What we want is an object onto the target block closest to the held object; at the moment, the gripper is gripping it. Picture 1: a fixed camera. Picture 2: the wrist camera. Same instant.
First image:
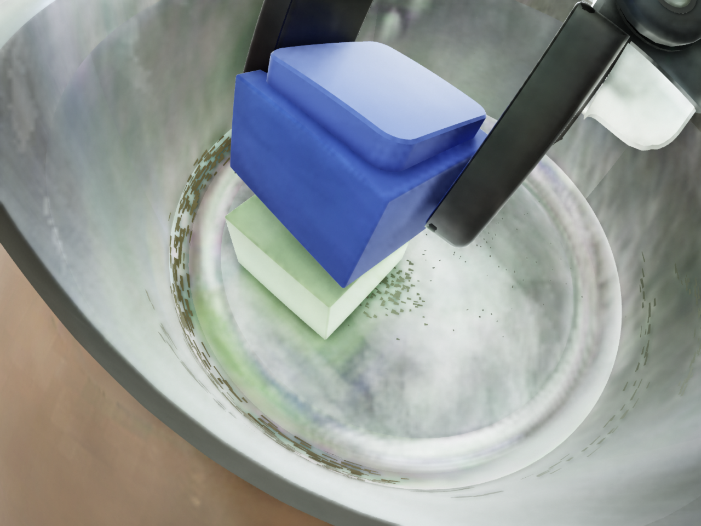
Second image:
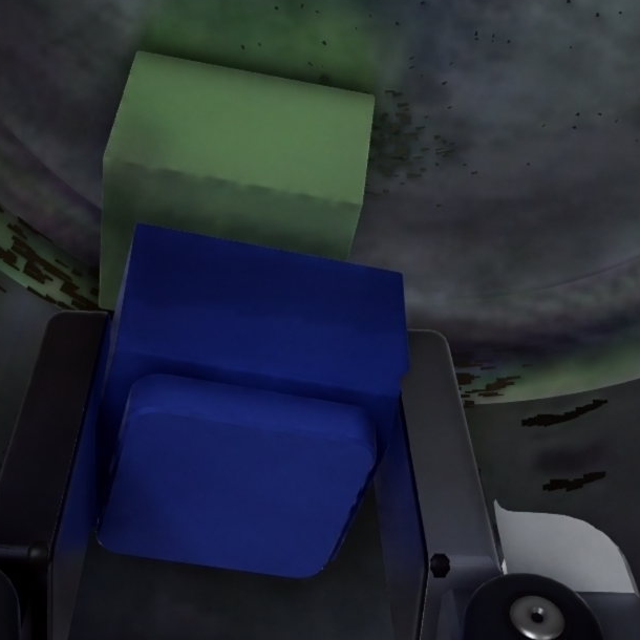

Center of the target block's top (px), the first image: (324, 213)
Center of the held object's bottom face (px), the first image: (345, 187)
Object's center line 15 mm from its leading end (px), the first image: (369, 122)
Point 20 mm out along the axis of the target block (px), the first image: (331, 140)
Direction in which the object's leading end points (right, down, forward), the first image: [-0.27, 0.55, 0.79]
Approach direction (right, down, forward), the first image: [-0.12, 0.53, 0.84]
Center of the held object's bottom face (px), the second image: (242, 336)
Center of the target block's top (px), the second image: (221, 260)
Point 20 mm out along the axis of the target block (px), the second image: (193, 393)
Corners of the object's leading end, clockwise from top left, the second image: (136, 220), (403, 271), (332, 434), (94, 396)
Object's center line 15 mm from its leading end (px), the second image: (235, 436)
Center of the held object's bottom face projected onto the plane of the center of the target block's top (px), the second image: (255, 265)
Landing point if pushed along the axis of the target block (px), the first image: (340, 223)

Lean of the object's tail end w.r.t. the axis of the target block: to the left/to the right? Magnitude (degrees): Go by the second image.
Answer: 5° right

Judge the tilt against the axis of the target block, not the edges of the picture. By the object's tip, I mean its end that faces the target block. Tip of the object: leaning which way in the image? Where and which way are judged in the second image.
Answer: Left

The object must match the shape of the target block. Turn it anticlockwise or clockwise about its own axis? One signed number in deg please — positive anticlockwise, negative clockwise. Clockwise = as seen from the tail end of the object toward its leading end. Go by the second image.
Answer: +6

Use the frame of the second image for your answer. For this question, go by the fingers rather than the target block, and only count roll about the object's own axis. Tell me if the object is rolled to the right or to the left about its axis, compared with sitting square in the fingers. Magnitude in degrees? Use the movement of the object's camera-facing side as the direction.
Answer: 10° right

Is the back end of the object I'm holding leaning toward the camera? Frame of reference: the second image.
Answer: Yes.

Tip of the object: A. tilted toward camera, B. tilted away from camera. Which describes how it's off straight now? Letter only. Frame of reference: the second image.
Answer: B

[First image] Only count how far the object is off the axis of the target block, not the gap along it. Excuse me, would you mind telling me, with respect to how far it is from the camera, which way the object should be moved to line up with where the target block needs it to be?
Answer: Farther from the camera

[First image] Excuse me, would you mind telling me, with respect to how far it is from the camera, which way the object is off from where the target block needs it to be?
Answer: Too near the camera
